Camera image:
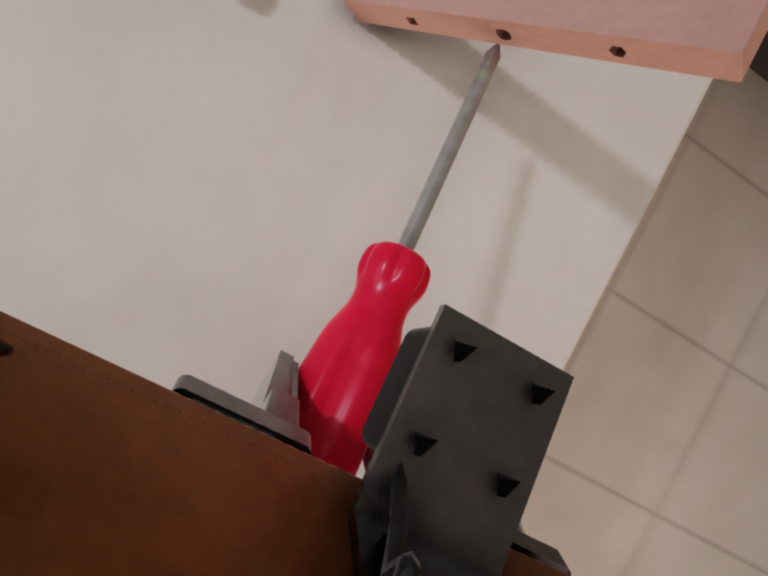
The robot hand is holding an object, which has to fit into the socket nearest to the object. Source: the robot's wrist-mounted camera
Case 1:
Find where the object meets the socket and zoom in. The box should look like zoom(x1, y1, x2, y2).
zoom(440, 0, 570, 130)
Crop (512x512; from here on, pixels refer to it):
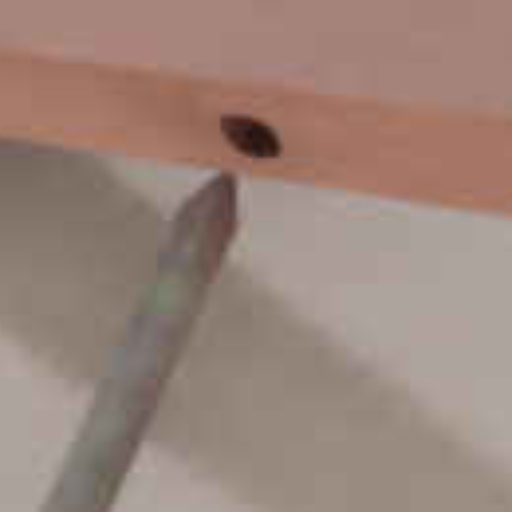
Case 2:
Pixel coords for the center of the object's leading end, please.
[228, 176]
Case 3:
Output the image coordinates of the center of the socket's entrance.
[250, 136]
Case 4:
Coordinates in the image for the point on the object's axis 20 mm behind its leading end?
[154, 337]
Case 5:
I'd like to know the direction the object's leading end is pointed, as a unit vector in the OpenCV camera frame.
[0.40, -0.87, 0.30]
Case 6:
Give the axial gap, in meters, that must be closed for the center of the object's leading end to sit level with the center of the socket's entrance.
0.003 m
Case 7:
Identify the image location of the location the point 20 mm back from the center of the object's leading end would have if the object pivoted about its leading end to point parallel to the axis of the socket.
[131, 358]
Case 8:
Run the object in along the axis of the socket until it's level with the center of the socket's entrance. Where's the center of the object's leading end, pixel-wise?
[244, 145]
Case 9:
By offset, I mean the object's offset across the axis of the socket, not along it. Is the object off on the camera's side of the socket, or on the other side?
the other side
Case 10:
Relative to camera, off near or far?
Far
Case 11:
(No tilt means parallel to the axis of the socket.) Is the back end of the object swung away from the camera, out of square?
No
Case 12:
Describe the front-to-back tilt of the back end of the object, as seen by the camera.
Leaning toward the camera
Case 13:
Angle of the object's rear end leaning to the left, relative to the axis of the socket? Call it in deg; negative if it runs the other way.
-3
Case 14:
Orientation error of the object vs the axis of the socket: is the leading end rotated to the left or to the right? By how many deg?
3 degrees left
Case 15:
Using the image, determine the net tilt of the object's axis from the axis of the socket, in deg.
15
